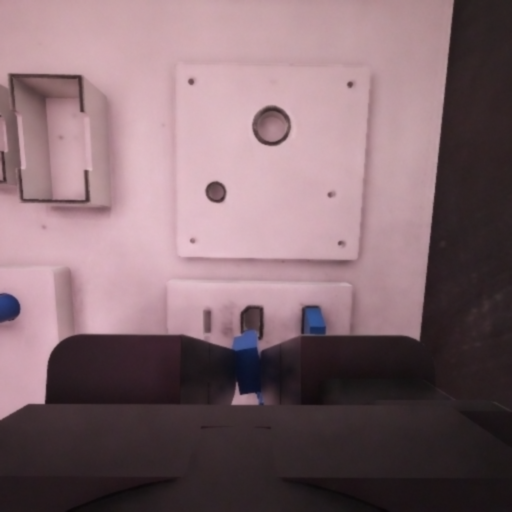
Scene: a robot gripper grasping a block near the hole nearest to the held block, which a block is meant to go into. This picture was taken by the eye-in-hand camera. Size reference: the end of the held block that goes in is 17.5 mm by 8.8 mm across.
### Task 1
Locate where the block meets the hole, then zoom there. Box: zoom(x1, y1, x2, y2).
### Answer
zoom(200, 280, 300, 380)
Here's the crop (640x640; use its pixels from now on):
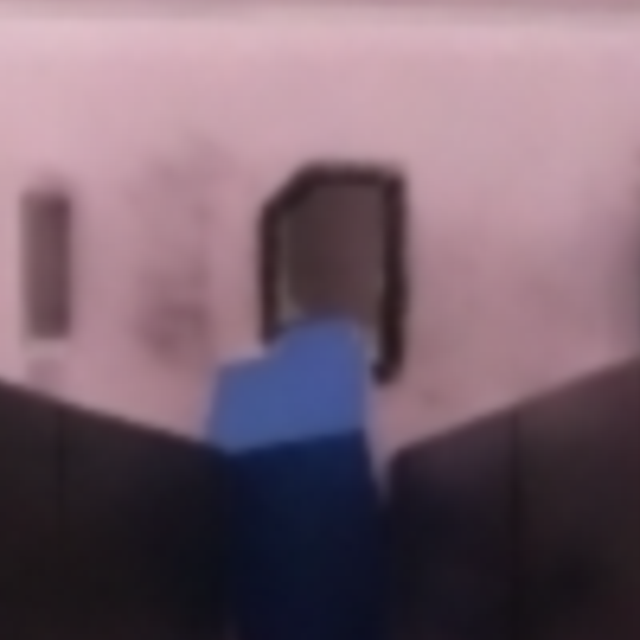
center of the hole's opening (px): (333, 274)
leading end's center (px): (320, 417)
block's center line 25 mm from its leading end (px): (310, 582)
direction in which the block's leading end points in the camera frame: [0.00, -0.10, 1.00]
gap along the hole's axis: 22.1 mm
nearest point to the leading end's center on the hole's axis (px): (328, 374)
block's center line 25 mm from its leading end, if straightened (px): (310, 588)
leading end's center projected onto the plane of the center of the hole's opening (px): (326, 310)

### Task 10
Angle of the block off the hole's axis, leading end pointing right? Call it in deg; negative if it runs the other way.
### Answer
0

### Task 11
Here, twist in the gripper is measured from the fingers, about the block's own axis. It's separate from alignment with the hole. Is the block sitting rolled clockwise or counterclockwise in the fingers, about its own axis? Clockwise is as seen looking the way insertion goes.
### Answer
counterclockwise

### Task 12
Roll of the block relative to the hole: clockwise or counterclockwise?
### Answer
counterclockwise

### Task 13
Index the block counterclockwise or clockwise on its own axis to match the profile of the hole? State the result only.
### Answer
clockwise

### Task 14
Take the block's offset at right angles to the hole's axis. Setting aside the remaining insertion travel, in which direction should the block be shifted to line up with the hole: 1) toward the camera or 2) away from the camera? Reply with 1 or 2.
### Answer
1

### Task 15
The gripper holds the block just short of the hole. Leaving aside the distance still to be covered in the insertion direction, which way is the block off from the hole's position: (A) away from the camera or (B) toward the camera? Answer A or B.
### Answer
A
